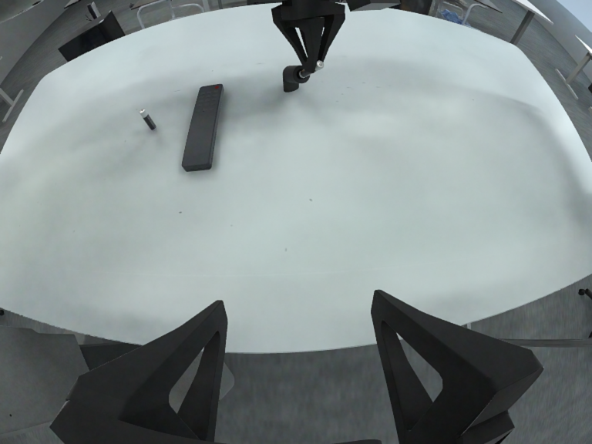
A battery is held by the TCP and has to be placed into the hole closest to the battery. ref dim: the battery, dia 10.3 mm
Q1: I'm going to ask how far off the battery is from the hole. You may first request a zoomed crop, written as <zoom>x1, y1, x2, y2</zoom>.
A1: <zoom>250, 10, 350, 110</zoom>
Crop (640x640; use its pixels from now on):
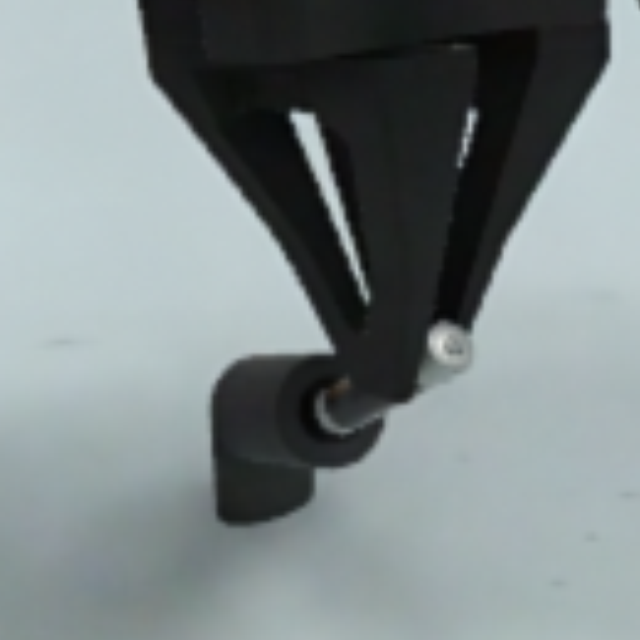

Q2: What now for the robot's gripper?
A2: Tilt the battery's rear end 19° down in the image and 5° towards the camera, pivoting on its leading end. Then slide it straight in.
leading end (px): (336, 412)
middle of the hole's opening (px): (331, 410)
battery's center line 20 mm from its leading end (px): (386, 383)
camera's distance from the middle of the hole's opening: 35.3 cm
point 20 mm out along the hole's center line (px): (374, 413)
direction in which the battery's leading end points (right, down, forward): [-0.46, -0.20, 0.86]
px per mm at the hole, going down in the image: 4.6
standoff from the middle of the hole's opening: 2.7 mm
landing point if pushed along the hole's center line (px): (330, 411)
